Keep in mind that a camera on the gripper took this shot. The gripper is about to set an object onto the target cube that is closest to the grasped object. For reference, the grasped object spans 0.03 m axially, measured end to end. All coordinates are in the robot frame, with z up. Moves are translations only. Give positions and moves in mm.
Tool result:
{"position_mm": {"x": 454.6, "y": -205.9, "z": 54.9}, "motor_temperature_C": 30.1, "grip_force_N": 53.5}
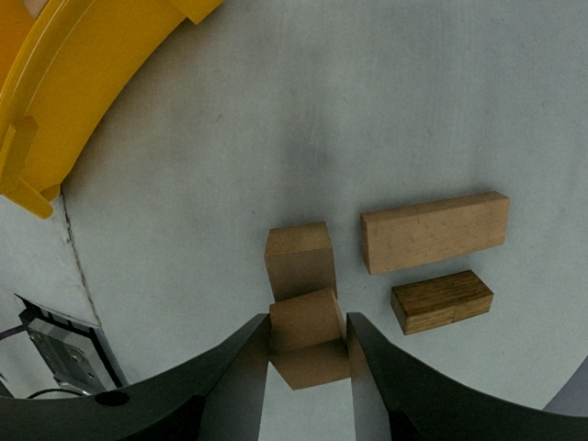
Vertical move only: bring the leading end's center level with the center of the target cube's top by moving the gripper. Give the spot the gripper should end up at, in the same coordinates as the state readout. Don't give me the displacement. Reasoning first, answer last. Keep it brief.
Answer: Now at {"x": 454.6, "y": -205.9, "z": 54.9}
Move by {"x": 0.0, "y": 0.0, "z": -3.0}
x: 454.6 + 0.0 = 454.6
y: -205.9 + 0.0 = -205.9
z: 54.9 - 3.0 = 51.9
Final answer: {"x": 454.6, "y": -205.9, "z": 51.9}
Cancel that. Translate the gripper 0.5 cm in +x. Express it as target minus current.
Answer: {"x": 5.0, "y": 0.0, "z": 0.0}
